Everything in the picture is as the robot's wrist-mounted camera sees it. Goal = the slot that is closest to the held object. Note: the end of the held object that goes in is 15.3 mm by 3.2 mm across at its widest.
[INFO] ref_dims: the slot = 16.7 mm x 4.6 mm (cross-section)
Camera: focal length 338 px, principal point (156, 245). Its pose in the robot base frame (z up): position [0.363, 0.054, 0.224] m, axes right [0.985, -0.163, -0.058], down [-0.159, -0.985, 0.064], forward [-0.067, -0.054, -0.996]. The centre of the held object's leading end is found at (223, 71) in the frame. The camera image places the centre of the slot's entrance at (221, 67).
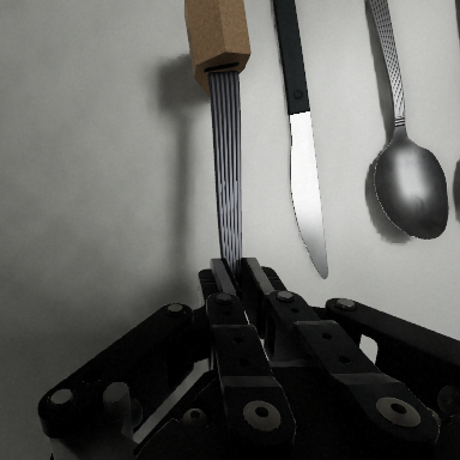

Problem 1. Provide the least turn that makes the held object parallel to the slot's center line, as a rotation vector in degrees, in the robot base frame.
[7, 0, 7]
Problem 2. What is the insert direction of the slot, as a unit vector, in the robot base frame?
[0.00, 1.00, 0.00]
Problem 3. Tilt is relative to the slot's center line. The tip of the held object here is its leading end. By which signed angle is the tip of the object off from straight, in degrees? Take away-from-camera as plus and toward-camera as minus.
+8°
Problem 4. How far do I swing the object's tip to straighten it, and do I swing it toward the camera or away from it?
8°, toward the camera
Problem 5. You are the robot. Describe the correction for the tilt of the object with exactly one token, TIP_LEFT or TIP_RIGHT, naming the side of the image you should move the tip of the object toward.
TIP_LEFT
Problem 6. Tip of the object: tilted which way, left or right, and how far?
6° to the right
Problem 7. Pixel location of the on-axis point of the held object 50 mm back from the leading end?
(227, 169)
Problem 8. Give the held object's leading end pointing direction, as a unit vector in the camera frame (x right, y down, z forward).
[-0.03, -1.00, 0.06]
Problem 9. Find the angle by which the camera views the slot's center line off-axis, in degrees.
68°
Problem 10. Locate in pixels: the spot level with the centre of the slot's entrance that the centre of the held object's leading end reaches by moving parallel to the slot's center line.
(222, 66)
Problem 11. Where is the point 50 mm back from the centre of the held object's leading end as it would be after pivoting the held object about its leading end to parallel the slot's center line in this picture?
(237, 170)
